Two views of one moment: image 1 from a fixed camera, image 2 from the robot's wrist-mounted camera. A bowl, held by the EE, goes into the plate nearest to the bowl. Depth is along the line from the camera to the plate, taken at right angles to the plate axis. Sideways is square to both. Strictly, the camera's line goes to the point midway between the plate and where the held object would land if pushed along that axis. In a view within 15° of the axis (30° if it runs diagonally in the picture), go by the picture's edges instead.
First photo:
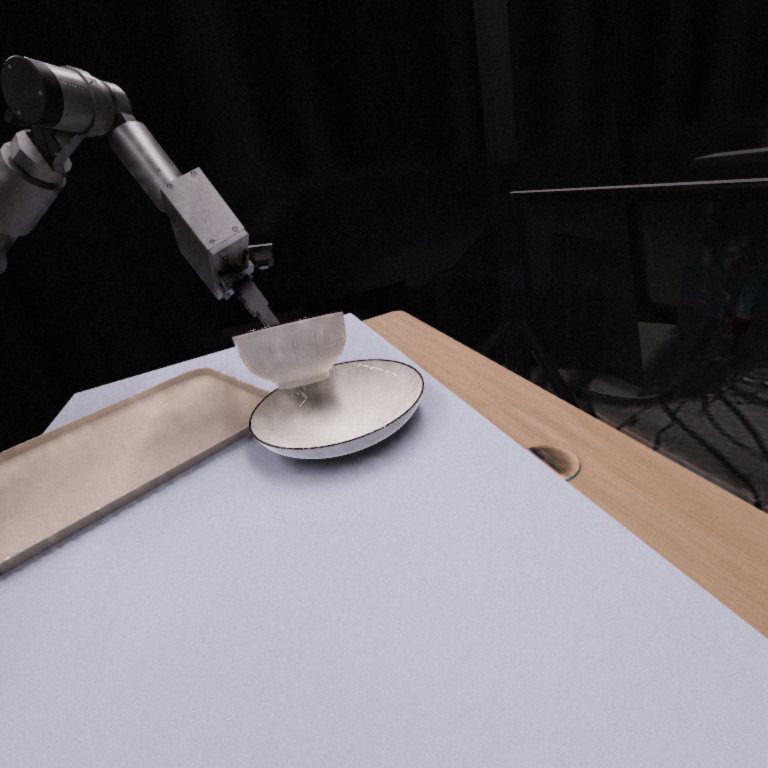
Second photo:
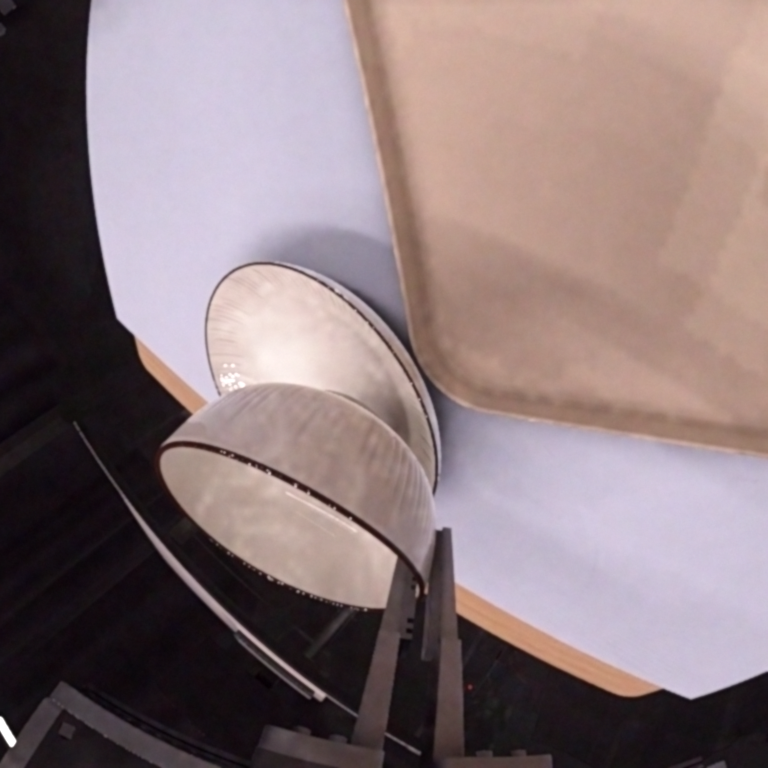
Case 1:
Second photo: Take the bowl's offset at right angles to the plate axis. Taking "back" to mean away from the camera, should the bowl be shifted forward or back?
back
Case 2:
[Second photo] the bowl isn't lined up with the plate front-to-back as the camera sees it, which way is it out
forward, toward the camera
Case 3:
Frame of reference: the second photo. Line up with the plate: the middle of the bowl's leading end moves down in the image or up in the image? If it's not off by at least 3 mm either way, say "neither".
Up
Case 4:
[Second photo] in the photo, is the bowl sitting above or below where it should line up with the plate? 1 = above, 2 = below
2
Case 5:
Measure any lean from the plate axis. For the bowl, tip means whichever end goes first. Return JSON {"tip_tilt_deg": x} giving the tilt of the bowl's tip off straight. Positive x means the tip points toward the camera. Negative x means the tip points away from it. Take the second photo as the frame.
{"tip_tilt_deg": -5}
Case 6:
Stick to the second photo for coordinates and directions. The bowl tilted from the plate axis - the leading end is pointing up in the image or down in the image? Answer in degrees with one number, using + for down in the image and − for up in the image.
-15
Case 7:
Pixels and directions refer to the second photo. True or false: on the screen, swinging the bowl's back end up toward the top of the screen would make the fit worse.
False
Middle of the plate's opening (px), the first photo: [336, 396]
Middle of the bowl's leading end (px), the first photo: [304, 382]
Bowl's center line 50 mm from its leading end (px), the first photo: [292, 336]
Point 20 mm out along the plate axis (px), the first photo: [331, 379]
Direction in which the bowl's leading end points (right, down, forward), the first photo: [0.23, 0.96, 0.16]
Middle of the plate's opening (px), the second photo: [297, 416]
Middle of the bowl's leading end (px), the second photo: [341, 432]
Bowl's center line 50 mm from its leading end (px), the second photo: [293, 518]
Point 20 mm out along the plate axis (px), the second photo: [272, 435]
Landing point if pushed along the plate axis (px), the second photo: [353, 421]
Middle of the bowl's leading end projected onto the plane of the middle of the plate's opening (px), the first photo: [306, 390]
